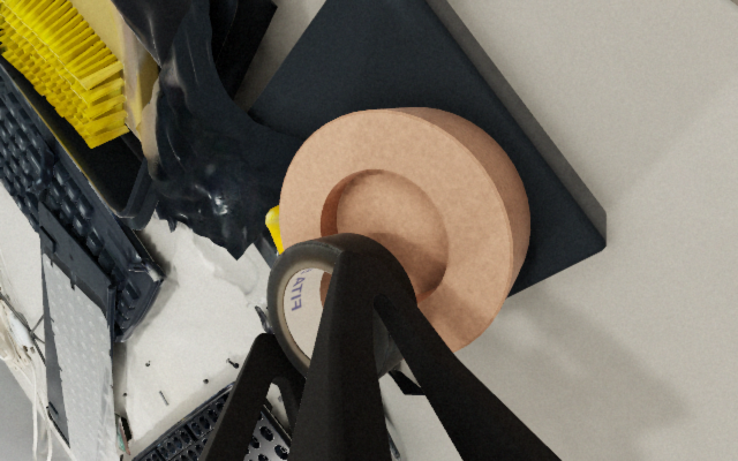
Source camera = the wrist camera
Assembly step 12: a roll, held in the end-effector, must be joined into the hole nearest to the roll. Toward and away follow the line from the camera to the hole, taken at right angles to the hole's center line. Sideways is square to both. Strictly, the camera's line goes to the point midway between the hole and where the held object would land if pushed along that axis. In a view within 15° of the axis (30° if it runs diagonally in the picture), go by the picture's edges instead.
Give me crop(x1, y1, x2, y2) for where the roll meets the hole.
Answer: crop(120, 20, 540, 440)
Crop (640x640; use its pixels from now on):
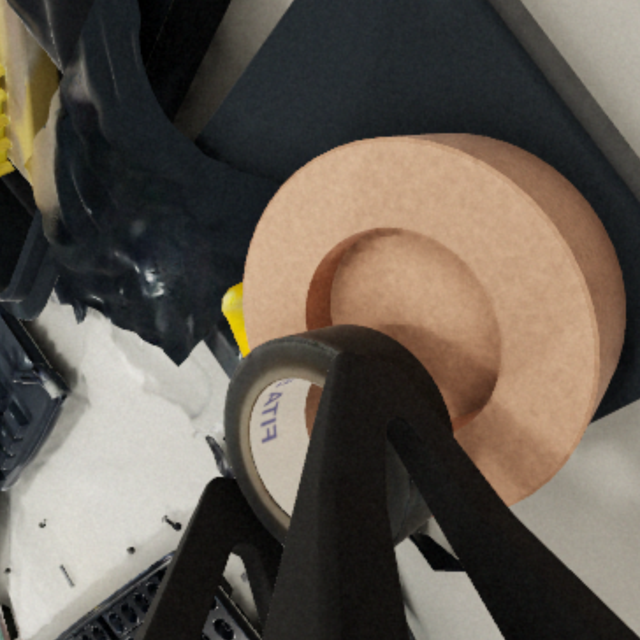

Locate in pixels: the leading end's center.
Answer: (356, 435)

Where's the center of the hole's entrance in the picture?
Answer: (392, 342)

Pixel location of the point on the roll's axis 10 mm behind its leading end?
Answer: (328, 450)

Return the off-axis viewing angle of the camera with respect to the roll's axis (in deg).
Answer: 42

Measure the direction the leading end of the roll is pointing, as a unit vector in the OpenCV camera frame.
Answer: [0.57, -0.17, 0.81]

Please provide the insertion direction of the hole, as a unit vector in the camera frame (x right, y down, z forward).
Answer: [0.49, -0.28, 0.82]

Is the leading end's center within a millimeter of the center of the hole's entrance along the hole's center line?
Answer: No

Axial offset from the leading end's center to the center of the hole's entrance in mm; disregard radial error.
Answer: 10.6 mm

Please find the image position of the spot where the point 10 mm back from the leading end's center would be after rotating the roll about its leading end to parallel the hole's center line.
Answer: (331, 456)

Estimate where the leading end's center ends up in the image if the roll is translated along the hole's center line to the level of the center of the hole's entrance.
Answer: (379, 416)

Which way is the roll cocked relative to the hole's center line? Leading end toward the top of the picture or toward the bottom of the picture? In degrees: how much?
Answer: 8° down

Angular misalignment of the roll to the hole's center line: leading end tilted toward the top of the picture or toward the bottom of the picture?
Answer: Down

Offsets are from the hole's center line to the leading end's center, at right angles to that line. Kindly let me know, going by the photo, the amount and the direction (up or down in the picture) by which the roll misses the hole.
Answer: Down, 12.0 mm

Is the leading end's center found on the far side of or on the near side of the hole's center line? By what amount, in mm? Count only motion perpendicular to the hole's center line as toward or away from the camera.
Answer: 16.2 mm to the far side

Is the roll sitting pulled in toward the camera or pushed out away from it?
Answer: Pushed out away from the camera, 16.2 mm.
